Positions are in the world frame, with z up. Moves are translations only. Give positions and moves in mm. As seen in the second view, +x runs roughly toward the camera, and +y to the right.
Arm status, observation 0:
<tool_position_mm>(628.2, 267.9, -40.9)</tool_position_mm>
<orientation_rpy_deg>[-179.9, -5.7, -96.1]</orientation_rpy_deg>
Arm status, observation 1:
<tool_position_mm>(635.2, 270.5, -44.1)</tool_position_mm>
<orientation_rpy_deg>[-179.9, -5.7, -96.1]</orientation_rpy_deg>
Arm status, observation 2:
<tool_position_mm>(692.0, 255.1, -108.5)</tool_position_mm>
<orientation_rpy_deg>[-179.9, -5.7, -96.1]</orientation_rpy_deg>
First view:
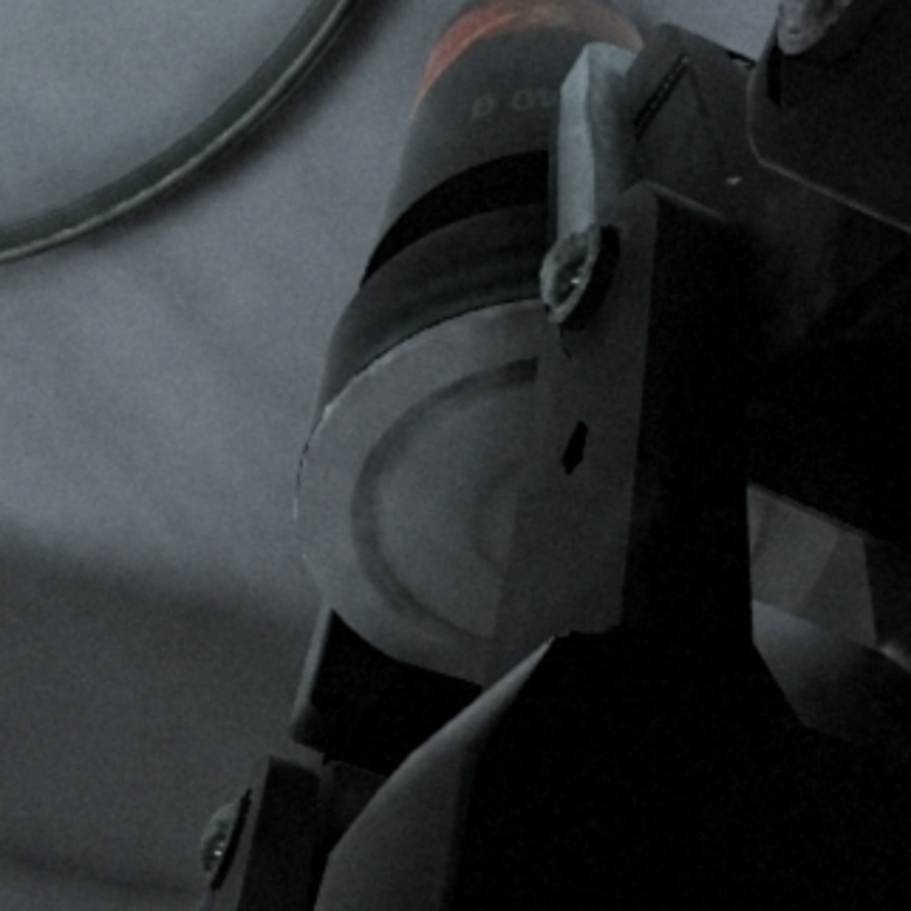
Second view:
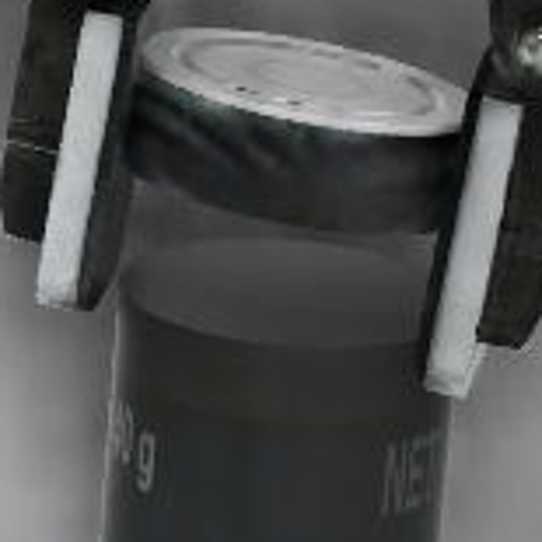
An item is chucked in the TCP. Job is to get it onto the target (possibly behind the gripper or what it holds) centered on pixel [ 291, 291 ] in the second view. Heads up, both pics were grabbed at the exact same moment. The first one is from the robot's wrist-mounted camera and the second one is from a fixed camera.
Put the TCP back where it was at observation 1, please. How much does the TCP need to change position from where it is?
(-56.8, 15.4, 64.4)
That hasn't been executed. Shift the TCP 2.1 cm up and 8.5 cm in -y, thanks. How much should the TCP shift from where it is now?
(0.0, -85.0, 21.0)
